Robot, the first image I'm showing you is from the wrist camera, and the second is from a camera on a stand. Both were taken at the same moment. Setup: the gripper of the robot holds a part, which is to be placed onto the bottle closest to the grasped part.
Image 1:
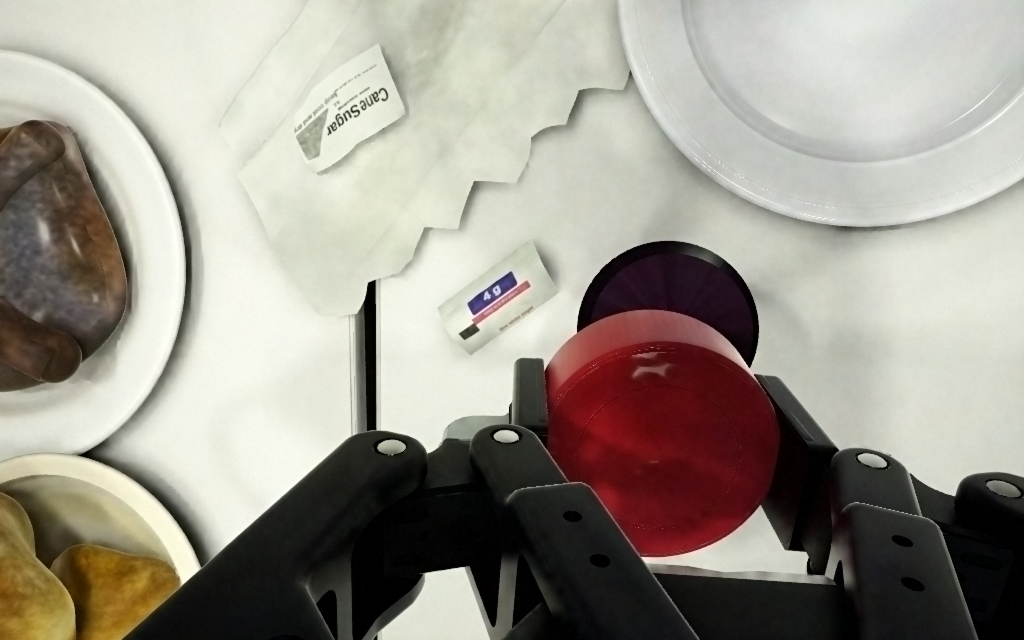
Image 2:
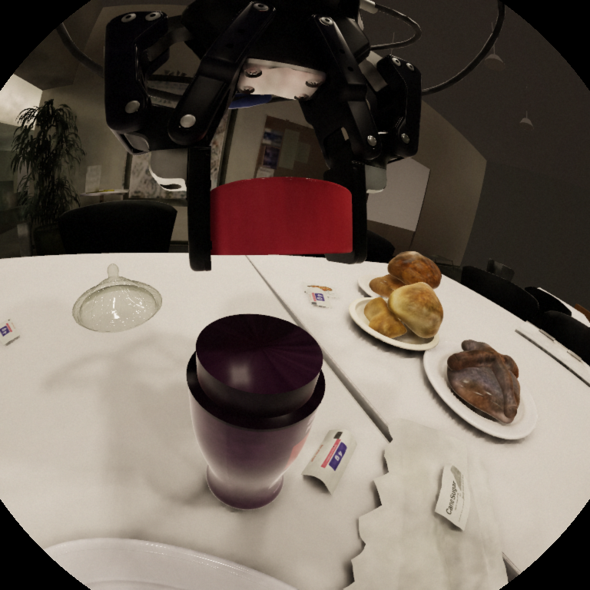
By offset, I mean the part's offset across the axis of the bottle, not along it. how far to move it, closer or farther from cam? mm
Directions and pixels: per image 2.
closer, 18 mm
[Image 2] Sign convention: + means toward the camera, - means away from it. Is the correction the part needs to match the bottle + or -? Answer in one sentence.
The correction is +.
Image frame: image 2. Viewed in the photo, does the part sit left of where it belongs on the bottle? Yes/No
No
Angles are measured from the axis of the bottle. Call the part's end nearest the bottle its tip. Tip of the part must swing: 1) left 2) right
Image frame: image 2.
1
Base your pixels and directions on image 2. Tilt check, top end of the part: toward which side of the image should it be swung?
Right
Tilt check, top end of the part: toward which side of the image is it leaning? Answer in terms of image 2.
Left
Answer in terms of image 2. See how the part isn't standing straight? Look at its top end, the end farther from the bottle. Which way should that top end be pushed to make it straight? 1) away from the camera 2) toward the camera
2
